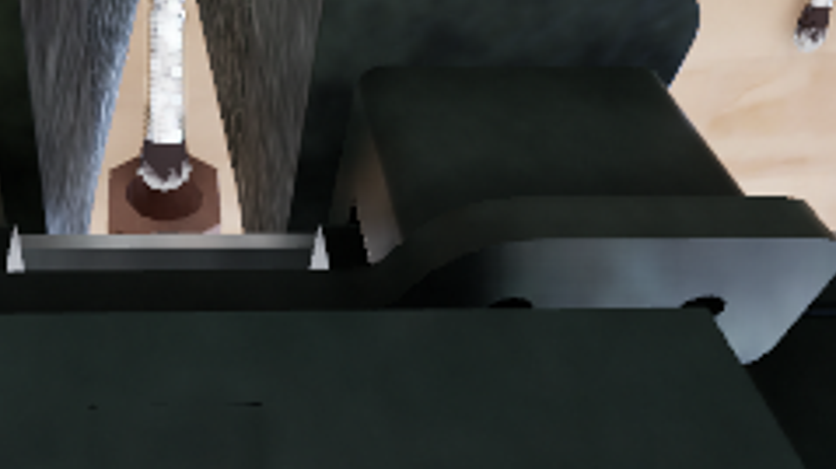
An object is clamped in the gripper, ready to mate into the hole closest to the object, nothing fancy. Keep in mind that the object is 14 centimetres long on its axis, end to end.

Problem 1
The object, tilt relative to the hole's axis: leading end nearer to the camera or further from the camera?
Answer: Nearer
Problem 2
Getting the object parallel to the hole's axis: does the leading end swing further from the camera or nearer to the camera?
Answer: Further
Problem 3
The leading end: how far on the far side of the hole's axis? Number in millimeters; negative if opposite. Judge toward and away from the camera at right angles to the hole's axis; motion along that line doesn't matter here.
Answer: 1
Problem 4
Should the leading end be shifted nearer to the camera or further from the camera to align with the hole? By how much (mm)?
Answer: Nearer, 1 mm
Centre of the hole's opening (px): x=164, y=195
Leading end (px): x=164, y=188
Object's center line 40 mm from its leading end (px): x=167, y=35
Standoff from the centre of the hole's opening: 2 mm
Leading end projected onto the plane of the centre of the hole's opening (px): x=164, y=193
